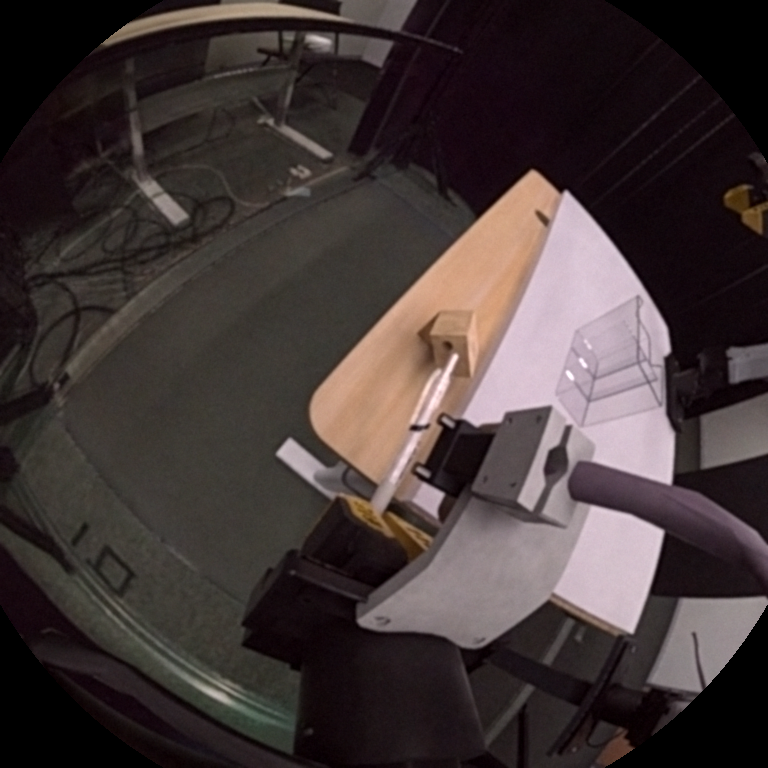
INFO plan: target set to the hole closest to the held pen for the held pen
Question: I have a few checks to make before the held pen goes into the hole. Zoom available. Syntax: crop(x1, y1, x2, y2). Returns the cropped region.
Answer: crop(390, 320, 490, 420)
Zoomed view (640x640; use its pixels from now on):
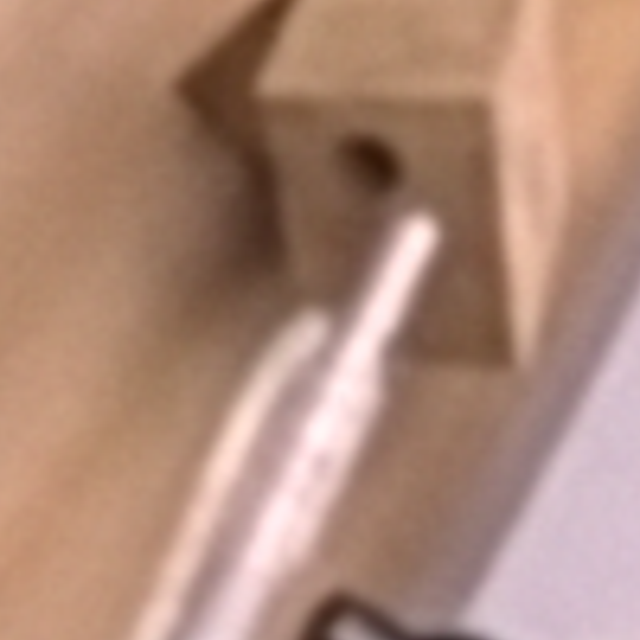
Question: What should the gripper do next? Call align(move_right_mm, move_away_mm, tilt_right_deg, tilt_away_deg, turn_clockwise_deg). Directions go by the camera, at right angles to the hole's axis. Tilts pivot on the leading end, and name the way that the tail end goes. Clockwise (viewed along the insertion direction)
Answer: align(-7.6, -1.0, 6, -24, 0)
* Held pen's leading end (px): [423, 212]
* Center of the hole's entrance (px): [365, 165]
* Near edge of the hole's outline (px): [374, 137]
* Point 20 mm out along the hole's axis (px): [320, 284]
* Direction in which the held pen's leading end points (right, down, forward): [0.47, -0.84, 0.25]
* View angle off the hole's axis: 40°
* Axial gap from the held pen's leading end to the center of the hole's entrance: 3 mm
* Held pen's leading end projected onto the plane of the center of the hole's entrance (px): [429, 196]
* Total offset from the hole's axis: 8 mm
